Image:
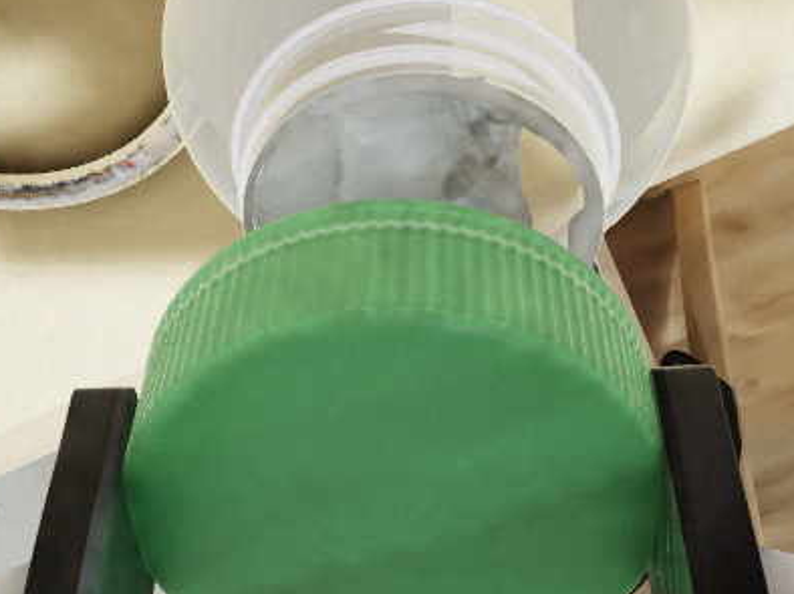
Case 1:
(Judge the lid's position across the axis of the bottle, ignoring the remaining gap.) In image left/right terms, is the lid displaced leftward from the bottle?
Yes
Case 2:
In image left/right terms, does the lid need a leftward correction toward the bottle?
No
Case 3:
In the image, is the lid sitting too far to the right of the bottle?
No
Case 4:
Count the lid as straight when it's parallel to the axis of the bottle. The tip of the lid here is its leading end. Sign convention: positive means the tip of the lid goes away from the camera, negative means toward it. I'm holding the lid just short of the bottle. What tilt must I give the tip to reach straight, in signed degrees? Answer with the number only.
-6
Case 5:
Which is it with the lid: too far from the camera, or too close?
Too close to the camera, 0.7 mm.
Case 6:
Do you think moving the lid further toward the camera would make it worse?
Yes
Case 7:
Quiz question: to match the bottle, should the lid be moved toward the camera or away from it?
Away from it
